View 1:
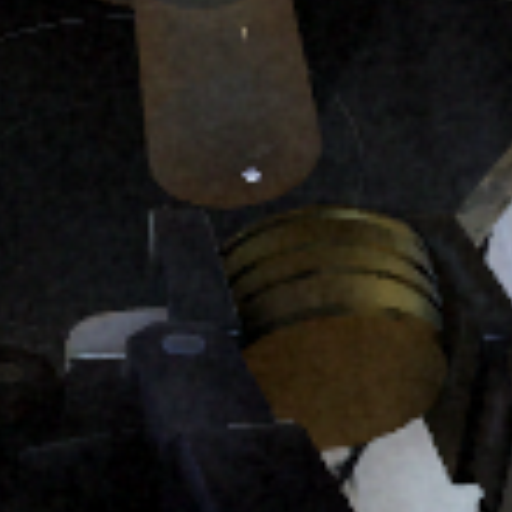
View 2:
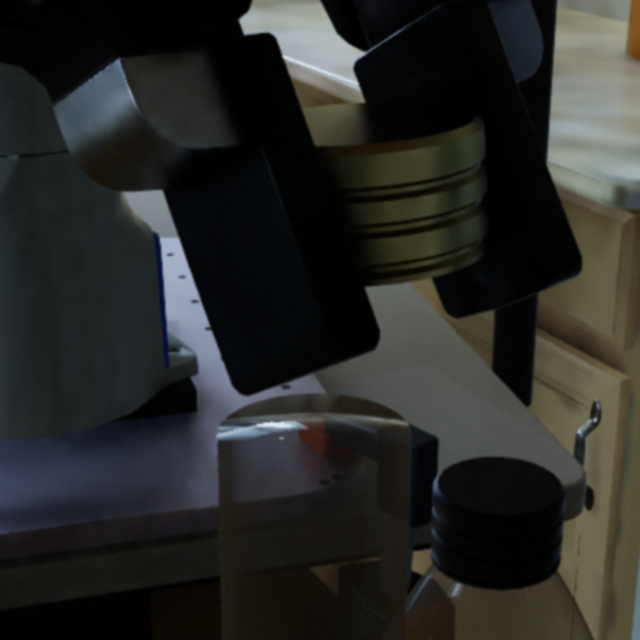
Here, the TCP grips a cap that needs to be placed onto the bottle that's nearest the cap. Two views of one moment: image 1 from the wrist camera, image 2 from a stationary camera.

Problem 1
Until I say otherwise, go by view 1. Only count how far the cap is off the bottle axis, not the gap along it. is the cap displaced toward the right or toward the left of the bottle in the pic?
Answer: toward the right
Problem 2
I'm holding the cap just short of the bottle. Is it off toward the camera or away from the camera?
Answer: It's off away from the camera.
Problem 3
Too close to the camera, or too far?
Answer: Too far.
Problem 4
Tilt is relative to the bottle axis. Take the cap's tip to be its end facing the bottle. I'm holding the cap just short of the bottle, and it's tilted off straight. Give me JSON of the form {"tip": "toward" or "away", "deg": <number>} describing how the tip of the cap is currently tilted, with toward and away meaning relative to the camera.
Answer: {"tip": "away", "deg": 6}
